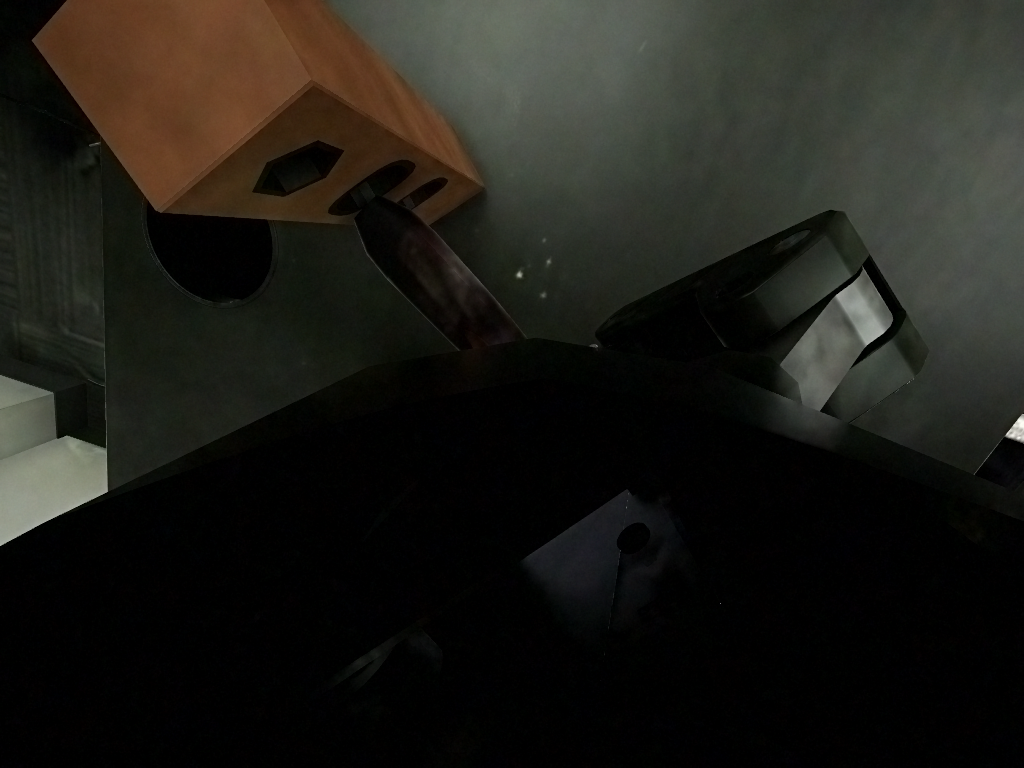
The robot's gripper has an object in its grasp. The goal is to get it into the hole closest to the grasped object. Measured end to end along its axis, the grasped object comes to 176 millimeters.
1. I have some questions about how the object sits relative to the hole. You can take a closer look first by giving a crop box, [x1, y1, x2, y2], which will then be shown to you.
[230, 110, 540, 420]
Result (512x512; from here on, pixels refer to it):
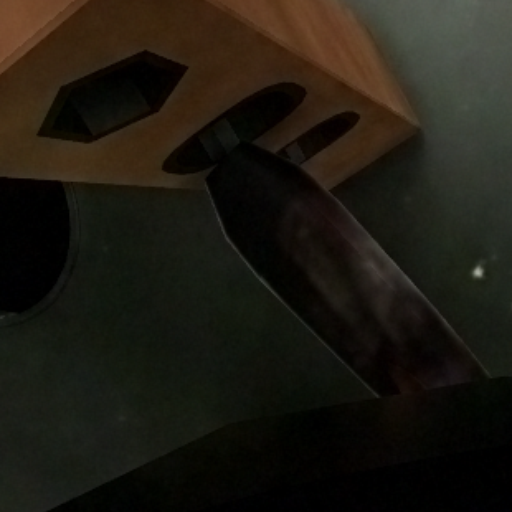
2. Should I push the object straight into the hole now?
No. Tilt the object's back end 11° left and 8° toward the camera, pivoting on its leading end. Shift the object 4 mm right and 5 mm toward the camera. Then guide it straight in.
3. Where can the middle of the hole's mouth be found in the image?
(235, 130)
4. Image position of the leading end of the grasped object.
(225, 159)
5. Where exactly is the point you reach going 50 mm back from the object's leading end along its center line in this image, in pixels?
(400, 357)
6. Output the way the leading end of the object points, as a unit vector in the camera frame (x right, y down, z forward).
[-0.62, -0.69, -0.37]
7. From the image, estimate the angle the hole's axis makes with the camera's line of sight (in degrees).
74°
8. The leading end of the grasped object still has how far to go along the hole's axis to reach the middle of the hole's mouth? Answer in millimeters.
2 mm
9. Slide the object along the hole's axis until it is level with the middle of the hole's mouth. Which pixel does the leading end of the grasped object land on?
(218, 149)
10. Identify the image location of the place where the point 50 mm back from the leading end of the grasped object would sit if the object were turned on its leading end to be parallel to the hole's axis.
(365, 389)
